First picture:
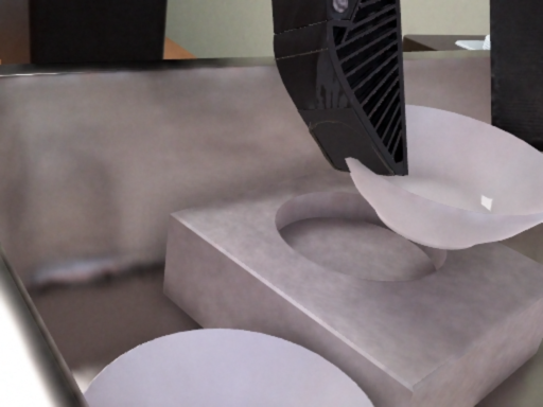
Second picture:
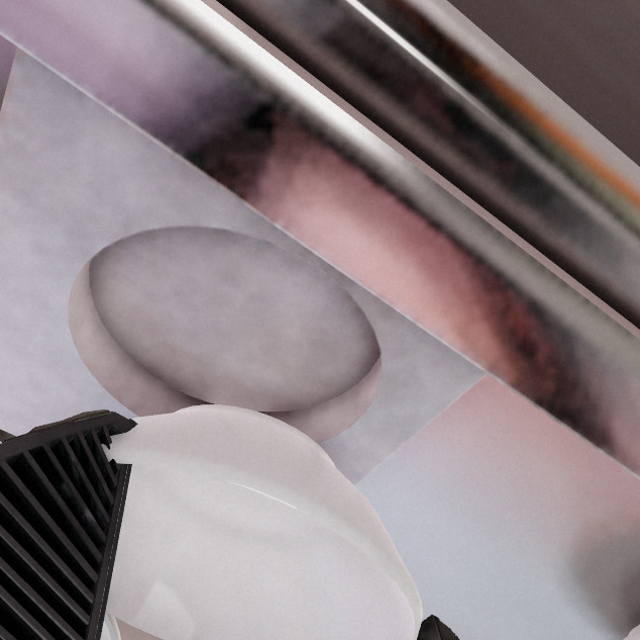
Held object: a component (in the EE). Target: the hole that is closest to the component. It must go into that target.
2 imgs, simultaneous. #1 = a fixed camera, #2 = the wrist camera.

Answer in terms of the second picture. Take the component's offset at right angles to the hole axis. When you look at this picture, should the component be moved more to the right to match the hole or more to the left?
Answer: left
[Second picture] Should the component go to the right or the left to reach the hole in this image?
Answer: The left
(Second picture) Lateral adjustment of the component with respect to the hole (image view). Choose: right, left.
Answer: Left
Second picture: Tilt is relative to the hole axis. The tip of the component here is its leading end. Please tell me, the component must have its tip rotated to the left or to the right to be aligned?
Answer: To the left.
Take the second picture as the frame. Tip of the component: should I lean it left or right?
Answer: Left.
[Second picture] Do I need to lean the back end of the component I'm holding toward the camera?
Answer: Yes.
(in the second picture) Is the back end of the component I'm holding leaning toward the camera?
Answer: No.
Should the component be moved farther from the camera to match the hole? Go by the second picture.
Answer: No
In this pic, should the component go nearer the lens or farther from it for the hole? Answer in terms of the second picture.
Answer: Nearer
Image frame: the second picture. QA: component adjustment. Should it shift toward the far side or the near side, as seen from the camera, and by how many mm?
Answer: Near side, 17.8 mm
